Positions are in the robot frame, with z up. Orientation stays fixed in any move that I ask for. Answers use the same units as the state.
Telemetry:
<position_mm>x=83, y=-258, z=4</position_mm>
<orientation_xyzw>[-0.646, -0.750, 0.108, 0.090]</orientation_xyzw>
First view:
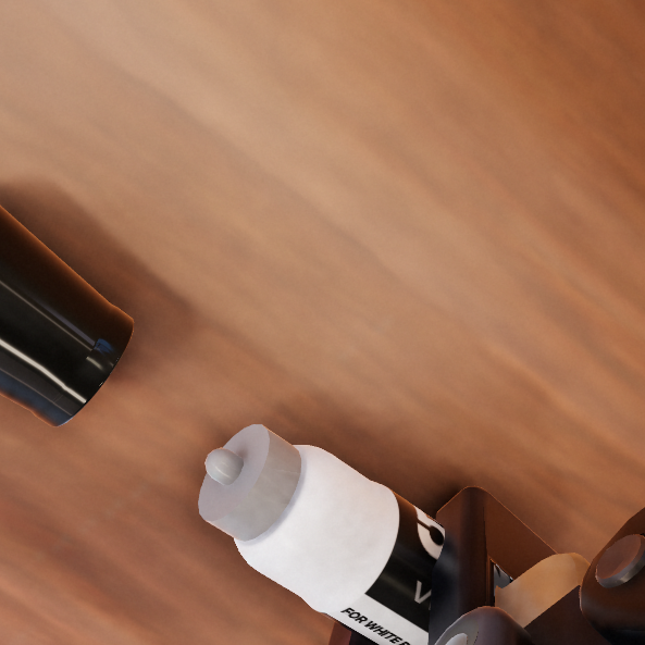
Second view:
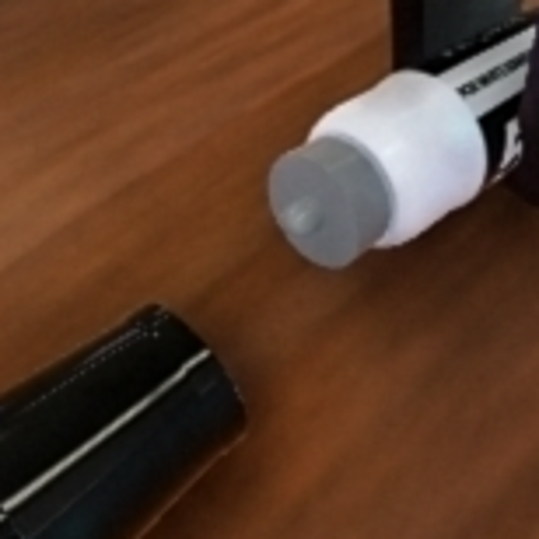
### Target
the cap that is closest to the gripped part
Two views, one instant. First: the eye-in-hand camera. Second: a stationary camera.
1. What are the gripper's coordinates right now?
x=83, y=-258, z=4
